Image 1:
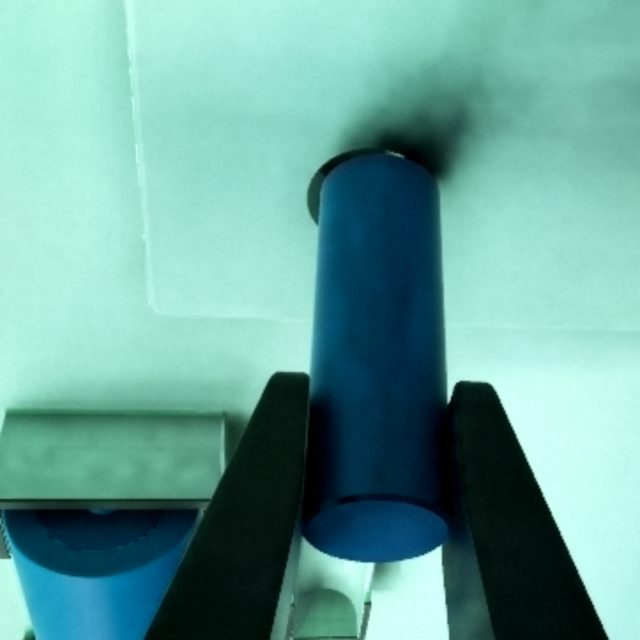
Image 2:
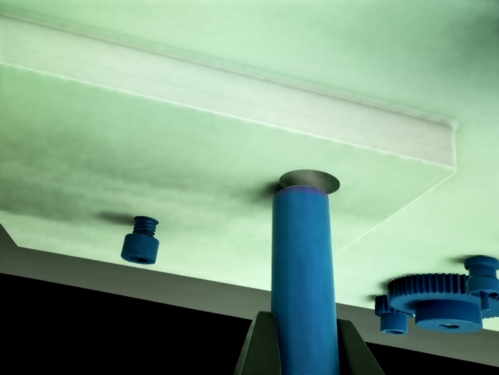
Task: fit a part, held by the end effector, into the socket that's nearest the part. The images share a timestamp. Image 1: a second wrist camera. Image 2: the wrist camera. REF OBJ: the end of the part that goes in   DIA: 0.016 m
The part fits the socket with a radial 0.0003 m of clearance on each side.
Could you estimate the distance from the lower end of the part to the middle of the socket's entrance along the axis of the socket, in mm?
3.6 mm
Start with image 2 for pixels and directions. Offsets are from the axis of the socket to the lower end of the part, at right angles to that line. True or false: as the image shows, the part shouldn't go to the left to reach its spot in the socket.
True
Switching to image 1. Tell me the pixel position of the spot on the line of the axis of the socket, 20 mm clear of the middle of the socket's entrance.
(376, 296)
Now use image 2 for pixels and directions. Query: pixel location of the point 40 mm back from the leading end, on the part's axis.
(303, 342)
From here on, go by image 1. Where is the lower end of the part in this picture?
(380, 195)
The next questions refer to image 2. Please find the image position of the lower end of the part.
(300, 199)
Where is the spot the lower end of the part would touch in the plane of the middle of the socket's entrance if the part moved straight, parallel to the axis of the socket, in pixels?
(301, 187)
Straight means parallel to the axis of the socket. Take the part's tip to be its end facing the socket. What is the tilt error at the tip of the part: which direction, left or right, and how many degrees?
Left, 5°
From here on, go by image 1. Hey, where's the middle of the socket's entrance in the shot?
(368, 199)
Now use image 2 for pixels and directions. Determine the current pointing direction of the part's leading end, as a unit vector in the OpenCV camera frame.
[0.04, -0.85, 0.53]
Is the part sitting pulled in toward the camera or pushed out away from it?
Pushed out away from the camera, 3.1 mm.
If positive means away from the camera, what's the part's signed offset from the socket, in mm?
+3.1 mm
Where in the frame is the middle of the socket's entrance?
(309, 183)
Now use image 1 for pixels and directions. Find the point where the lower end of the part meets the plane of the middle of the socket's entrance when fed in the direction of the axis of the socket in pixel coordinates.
(379, 179)
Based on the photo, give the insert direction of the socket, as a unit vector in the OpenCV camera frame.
[-0.11, -0.70, 0.71]
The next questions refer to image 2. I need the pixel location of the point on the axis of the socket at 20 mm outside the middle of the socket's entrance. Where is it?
(303, 252)
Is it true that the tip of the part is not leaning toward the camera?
Yes
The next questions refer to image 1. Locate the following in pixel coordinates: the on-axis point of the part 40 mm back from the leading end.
(377, 454)
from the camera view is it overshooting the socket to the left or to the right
to the right
